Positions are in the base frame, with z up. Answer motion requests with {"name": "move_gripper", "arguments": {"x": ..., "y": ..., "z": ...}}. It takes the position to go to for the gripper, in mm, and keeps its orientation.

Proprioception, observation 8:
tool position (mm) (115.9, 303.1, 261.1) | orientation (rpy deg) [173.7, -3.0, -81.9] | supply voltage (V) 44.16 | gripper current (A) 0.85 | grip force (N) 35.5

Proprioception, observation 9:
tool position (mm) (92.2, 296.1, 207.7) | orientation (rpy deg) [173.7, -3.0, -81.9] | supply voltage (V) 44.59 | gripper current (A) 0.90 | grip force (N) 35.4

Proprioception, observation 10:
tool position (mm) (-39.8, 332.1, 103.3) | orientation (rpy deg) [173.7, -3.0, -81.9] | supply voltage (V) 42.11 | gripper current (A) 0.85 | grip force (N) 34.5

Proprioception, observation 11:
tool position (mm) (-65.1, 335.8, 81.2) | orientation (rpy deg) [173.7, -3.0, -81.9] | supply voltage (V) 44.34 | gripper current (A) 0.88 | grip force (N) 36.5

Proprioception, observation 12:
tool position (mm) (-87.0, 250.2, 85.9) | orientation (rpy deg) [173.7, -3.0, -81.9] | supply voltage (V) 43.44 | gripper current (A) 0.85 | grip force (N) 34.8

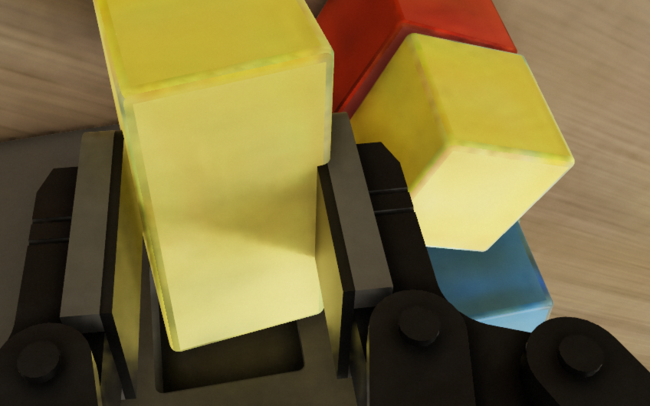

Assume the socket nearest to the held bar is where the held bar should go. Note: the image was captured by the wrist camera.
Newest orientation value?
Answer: [173.7, -3.0, -81.9]
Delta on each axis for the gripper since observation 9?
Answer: (-179.2, -45.9, -121.8)
